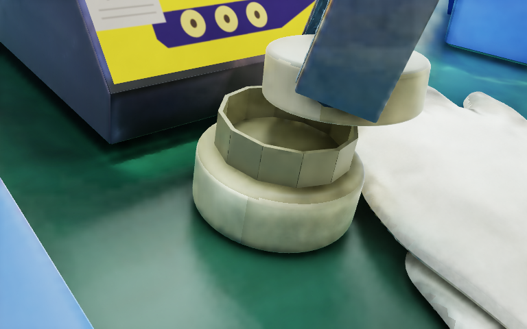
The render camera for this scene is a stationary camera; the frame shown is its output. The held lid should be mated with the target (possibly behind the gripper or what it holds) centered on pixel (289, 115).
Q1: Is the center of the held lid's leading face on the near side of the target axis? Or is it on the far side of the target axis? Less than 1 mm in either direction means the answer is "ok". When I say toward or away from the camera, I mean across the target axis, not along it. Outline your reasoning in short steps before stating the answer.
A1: Leading end at [341, 98], target at [289, 115]
Gap along the axis ≈ 6.1 mm
Pushed straight on, it lands at [337, 114]
Its miss has a component of 10.8 px to the far side
Scale that way ≈ 1.35 px/mm
Offset = 10.8 / 1.35 = 8.0 mm
Final answer: Far side

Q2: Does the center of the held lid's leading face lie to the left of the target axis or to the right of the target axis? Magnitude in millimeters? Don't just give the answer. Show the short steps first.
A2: Leading end at [341, 98], target at [289, 115]
Gap along the axis ≈ 6.1 mm
Pushed straight on, it lands at [337, 114]
Its miss has a component of 46.4 px right
Scale that way ≈ 3.05 px/mm
Offset = 46.4 / 3.05 = 15.2 mm
Final answer: Right, 15.2 mm

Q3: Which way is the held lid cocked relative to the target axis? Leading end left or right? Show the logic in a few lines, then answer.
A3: Leading end at [341, 98]
10 mm back along its center line: [345, 68]
If it were straight, that would be at [348, 70]
The difference has a component of 3.1 px left
At about 3.15 px/mm, that's 3.1 / 3.15 = 1.0 mm
Its upper end leans asin(1.0 / 10) = 6° that way, so its leading end points right
Final answer: Right

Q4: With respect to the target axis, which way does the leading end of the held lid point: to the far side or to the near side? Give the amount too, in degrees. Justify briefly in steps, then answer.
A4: If it were straight, the held lid would be seen about 66° from end-on
It's seen about 72° from end-on
Its upper end leans 72 - 66 = 6° to the far side, so its leading end points to the near side
Final answer: Near side, 6°

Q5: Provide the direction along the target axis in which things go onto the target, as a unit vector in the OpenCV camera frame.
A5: [-0.15, 0.83, 0.53]

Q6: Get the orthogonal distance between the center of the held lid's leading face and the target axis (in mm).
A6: 17.2 mm
